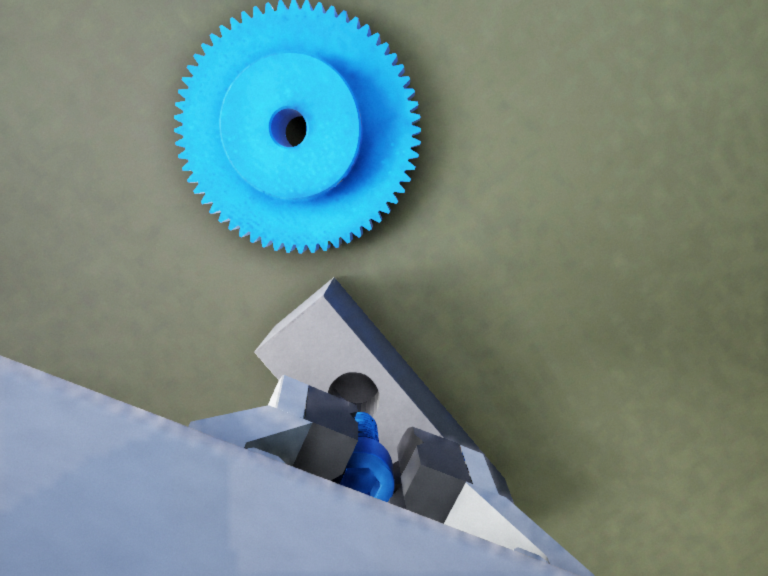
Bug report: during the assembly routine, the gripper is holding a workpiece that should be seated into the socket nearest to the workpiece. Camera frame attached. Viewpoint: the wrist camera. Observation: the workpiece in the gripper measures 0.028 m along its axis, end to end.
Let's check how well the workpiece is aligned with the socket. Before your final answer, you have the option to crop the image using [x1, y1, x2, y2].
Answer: [280, 310, 440, 470]
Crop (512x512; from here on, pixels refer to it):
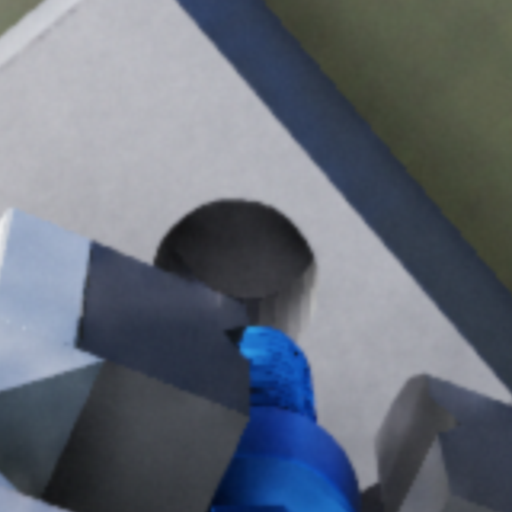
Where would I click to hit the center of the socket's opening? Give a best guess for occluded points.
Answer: (235, 284)
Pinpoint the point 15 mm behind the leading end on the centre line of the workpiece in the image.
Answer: (254, 469)
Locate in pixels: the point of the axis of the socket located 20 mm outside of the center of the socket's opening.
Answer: (218, 377)
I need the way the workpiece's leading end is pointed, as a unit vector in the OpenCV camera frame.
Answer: [-0.04, -0.17, 0.98]
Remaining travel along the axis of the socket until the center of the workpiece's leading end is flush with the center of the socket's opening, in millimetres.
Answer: 17.4 mm
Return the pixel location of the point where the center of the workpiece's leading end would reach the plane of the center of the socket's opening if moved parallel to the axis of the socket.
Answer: (263, 298)
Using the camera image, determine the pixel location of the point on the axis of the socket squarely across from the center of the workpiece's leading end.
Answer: (221, 364)
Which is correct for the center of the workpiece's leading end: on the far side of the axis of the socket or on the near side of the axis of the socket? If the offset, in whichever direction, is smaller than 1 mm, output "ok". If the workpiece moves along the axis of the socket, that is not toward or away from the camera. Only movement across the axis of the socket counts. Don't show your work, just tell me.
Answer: ok
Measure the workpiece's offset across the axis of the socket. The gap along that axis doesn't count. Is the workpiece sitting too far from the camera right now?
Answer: Yes
